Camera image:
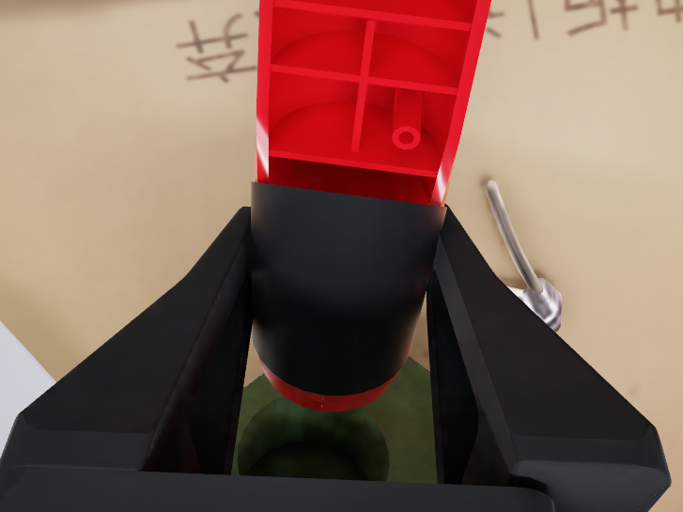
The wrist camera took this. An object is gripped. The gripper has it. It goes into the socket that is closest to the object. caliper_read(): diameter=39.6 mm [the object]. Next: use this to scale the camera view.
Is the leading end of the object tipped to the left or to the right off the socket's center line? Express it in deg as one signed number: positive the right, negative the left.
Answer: 1

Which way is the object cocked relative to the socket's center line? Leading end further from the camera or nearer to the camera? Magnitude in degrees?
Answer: Nearer, 1°

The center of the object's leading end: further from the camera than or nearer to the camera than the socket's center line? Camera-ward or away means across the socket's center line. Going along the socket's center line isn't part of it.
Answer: Further

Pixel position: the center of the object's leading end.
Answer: (329,352)

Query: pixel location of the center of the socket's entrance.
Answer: (314,455)

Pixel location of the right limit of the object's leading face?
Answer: (397,362)

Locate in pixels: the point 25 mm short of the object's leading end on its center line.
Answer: (337,285)

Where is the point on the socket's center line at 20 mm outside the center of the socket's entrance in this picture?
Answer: (320,414)

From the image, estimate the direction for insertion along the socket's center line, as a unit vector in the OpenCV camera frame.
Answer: [-0.10, 0.72, 0.69]

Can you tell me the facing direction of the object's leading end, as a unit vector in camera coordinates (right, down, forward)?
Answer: [-0.09, 0.73, 0.68]

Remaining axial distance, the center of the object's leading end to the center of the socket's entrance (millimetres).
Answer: 27.9 mm

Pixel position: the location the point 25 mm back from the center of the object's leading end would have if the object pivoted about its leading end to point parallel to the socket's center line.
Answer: (338,286)

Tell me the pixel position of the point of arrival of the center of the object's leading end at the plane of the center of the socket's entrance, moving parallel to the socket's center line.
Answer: (320,413)
